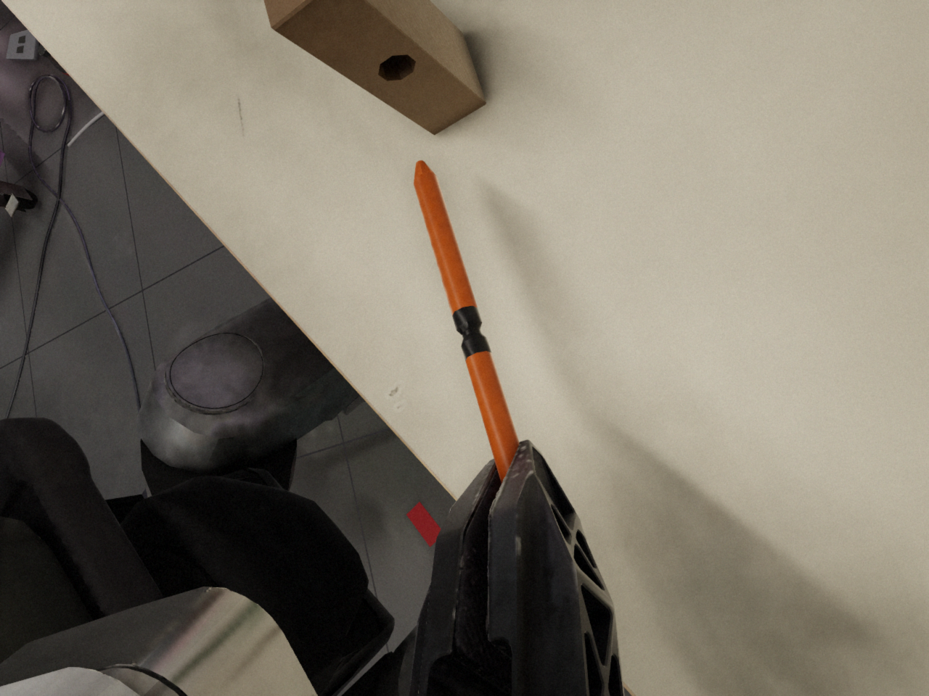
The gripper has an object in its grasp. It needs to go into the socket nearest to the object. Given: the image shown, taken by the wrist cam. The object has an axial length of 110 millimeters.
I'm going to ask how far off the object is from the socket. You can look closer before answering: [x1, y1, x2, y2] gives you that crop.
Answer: [270, 10, 530, 270]
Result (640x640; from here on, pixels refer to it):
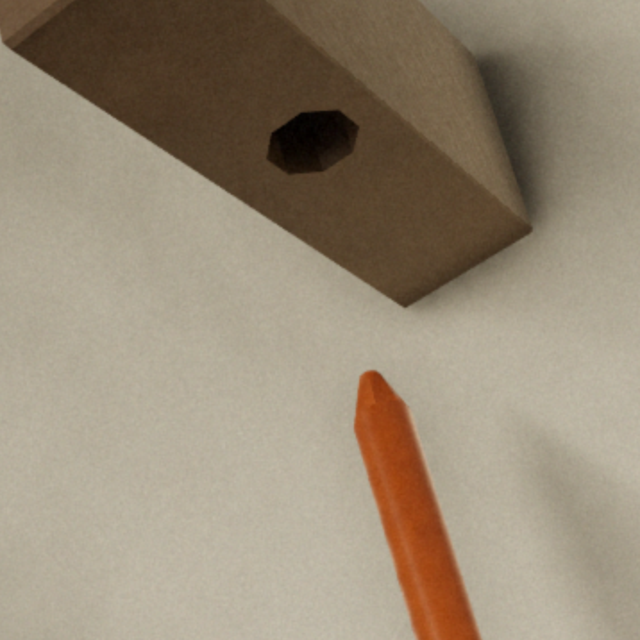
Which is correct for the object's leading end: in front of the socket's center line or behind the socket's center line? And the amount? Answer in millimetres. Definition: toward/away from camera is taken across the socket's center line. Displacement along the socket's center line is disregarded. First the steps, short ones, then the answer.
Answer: Leading end at [369, 377], socket at [312, 142]
Gap along the axis ≈ 27.1 mm
Pushed straight in, it lands at [309, 180]
Its miss has a component of 34.3 px away from the viewer
Scale that way ≈ 5.31 px/mm
Offset = 34.3 / 5.31 = 6.5 mm
=> 6.5 mm behind
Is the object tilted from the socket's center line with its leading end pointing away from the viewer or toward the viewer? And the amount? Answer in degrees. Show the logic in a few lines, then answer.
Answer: Leading end at [369, 377]
30 mm back along its center line: [435, 596]
If it were straight, that would be at [441, 610]
The difference has a component of 12.7 px toward the viewer
At about 3.14 px/mm, that's 12.7 / 3.14 = 4.0 mm
Its back end leans asin(4.0 / 30) = 8° that way, so its leading end points away from the viewer
=> 8 degrees away
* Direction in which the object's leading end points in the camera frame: [-0.27, -0.90, 0.34]
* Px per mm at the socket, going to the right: 8.6
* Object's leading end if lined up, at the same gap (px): [375, 346]
